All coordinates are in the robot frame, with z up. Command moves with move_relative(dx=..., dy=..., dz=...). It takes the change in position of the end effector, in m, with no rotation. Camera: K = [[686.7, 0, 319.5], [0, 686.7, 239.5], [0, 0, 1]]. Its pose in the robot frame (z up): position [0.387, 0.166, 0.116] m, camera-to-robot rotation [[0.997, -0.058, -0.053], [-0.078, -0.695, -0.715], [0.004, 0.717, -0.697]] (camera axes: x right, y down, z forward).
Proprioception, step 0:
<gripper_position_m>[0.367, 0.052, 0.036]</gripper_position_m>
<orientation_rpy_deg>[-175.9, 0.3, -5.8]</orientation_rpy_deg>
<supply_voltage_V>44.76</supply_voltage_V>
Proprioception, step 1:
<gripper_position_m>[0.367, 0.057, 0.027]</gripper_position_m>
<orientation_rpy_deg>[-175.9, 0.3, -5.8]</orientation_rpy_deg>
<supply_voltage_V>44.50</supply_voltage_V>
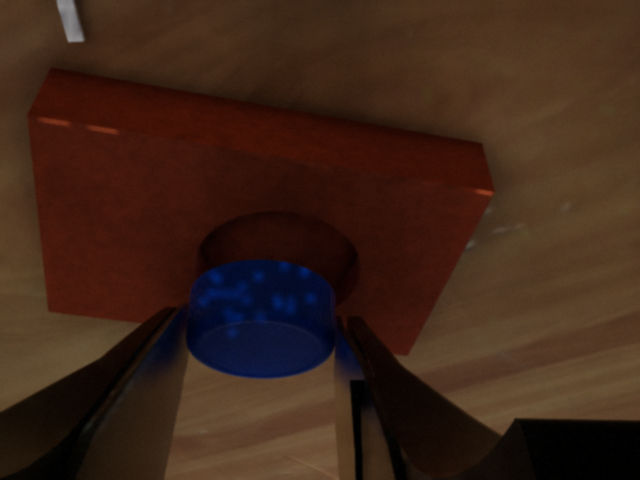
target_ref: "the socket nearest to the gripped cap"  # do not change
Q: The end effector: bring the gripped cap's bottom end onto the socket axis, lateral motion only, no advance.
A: move_relative(dx=0.003, dy=-0.001, dz=0.000)

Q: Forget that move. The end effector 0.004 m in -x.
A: move_relative(dx=-0.004, dy=0.000, dz=0.000)
